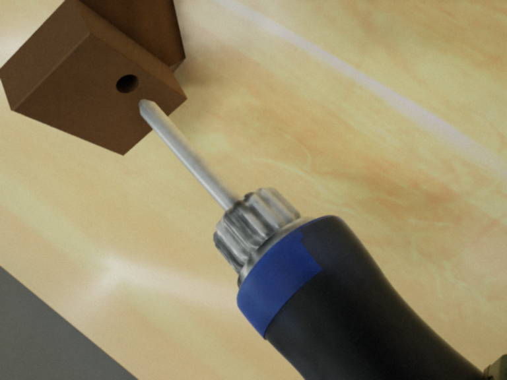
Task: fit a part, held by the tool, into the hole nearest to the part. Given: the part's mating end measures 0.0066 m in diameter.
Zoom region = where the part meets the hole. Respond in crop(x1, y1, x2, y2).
crop(70, 30, 230, 190)
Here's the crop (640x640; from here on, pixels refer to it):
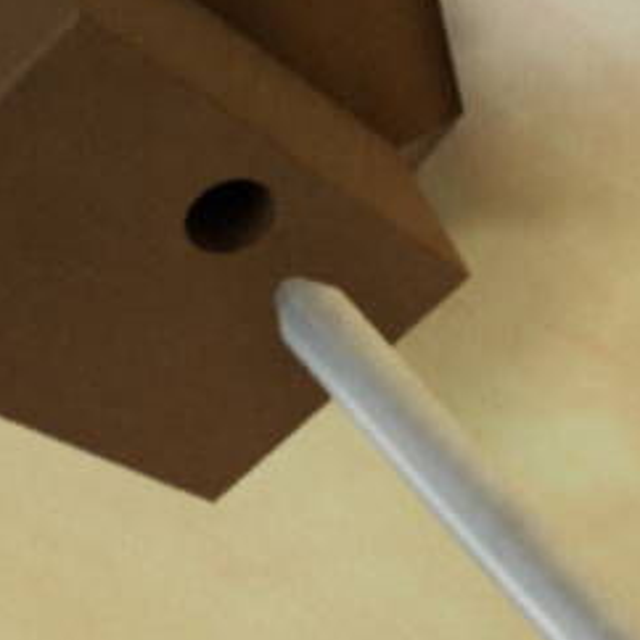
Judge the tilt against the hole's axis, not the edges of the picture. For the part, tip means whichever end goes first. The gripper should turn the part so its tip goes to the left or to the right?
So the tip goes to the right.
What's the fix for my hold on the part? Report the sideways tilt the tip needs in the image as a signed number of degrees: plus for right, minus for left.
9.4°
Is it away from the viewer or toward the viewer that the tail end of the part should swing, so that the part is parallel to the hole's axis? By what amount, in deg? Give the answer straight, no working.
2.4 degrees away
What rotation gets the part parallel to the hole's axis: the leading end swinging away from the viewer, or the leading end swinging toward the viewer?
Toward
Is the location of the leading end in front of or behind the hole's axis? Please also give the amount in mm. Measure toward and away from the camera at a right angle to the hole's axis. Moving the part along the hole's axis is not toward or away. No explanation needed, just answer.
4.2 mm in front
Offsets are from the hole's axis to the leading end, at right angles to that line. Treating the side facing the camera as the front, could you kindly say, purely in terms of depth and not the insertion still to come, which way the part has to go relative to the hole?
Toward the back
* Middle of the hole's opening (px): [231, 217]
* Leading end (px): [291, 291]
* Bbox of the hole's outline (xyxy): [184, 179, 277, 253]
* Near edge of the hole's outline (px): [214, 185]
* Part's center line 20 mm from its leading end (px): [412, 435]
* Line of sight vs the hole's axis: 45.9 degrees
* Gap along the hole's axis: 14.6 mm
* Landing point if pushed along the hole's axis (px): [233, 178]
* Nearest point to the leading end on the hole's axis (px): [288, 328]
